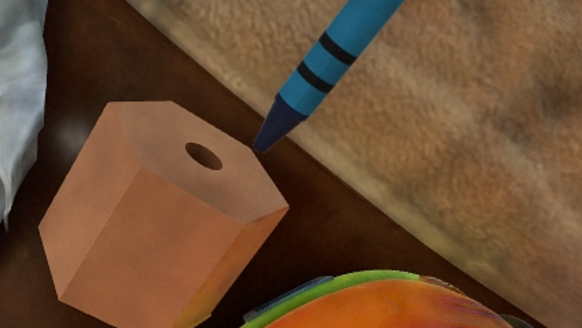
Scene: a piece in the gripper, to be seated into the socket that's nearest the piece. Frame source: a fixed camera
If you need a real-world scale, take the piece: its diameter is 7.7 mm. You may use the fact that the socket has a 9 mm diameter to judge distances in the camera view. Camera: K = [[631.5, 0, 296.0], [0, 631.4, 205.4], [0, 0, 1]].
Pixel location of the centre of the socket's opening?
(204, 156)

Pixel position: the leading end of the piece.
(257, 150)

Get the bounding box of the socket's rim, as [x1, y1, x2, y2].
[185, 142, 222, 170]

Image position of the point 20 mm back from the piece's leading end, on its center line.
(320, 71)

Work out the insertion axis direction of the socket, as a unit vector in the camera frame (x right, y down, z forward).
[-0.56, 0.74, 0.37]

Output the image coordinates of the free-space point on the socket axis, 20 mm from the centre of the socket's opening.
(256, 76)

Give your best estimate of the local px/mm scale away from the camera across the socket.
1.9

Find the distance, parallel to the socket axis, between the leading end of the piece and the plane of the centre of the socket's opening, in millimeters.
9.0 mm

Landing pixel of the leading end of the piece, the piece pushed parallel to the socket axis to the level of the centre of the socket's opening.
(233, 184)

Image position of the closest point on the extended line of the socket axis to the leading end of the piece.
(226, 121)

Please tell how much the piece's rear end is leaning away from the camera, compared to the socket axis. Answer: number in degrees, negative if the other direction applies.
-4

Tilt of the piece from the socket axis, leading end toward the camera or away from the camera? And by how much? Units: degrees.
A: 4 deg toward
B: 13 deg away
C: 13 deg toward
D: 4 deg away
D

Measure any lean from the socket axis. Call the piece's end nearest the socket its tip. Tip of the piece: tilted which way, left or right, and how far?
3° to the left

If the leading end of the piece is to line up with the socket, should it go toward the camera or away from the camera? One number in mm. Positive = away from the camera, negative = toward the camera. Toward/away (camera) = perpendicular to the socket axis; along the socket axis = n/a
3.8

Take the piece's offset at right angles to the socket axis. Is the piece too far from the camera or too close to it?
Too close to the camera, by 3.8 mm.

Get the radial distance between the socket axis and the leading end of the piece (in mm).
9.0 mm
